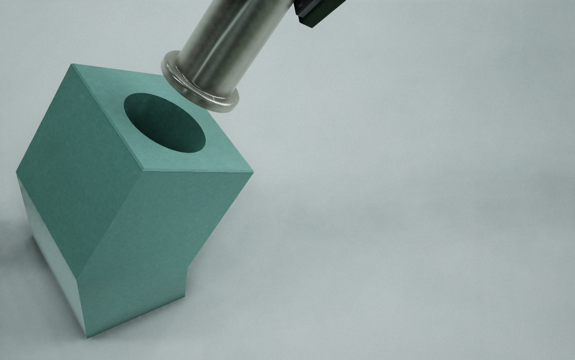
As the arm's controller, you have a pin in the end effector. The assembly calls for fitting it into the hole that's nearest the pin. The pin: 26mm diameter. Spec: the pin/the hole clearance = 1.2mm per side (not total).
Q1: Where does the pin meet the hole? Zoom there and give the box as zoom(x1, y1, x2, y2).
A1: zoom(50, 0, 310, 260)
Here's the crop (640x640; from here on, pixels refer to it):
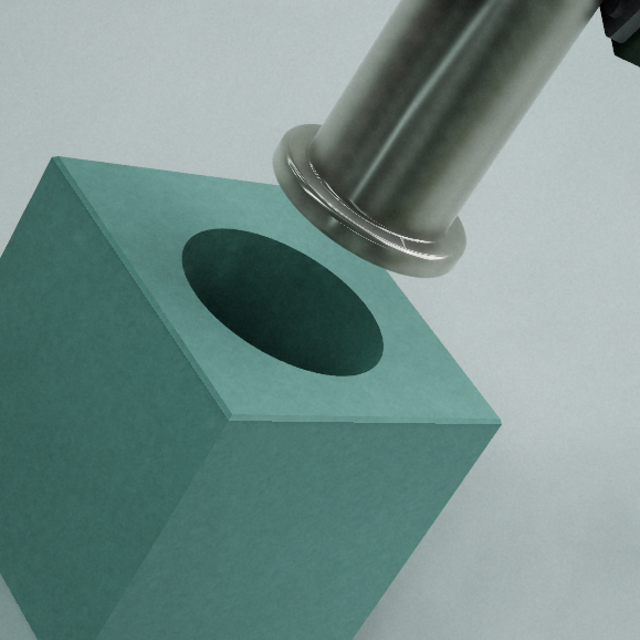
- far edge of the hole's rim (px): [311, 258]
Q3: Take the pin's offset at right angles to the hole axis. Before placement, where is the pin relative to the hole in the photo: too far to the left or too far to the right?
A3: It's too far to the right.
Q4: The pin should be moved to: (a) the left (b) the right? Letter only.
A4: a
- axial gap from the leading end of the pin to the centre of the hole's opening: 17 mm
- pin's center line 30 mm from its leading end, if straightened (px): [486, 10]
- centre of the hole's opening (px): [284, 300]
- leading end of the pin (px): [363, 211]
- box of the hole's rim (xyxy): [181, 228, 382, 376]
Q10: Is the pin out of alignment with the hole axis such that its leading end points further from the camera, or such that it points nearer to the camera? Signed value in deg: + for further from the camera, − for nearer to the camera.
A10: -1
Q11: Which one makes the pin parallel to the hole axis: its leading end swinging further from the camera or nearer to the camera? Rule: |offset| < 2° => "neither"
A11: neither
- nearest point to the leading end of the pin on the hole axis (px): [346, 198]
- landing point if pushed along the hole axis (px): [301, 312]
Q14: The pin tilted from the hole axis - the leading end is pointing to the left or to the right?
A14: left
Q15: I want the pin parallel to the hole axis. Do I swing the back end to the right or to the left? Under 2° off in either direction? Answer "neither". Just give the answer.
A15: neither
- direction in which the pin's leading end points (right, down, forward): [-0.55, 0.72, 0.43]
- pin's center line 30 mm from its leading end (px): [493, 12]
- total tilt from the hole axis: 2°
